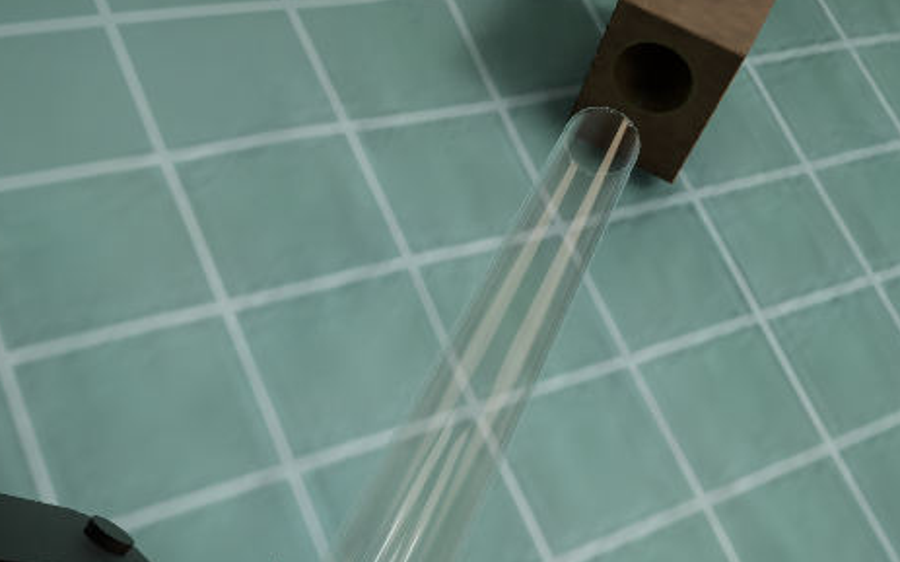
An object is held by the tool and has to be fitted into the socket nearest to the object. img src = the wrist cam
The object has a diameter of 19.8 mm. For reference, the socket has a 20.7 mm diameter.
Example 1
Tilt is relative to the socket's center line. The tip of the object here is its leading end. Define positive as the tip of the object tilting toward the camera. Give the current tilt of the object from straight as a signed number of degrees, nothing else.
-13
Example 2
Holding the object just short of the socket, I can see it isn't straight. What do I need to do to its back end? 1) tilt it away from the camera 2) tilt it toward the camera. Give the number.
1
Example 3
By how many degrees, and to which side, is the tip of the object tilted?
2° to the left
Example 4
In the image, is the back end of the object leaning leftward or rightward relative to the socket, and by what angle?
Rightward, 2°
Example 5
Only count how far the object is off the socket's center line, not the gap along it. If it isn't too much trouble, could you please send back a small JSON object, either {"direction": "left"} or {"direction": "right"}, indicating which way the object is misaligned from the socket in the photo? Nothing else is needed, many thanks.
{"direction": "left"}
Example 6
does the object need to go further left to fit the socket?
no
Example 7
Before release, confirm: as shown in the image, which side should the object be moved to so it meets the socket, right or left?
Right
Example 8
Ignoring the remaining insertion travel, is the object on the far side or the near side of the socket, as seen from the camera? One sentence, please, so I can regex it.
It is on the far side.
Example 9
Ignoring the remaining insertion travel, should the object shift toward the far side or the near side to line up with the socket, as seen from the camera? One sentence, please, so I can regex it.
It should shift toward the near side.
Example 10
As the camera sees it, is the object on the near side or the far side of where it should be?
the far side
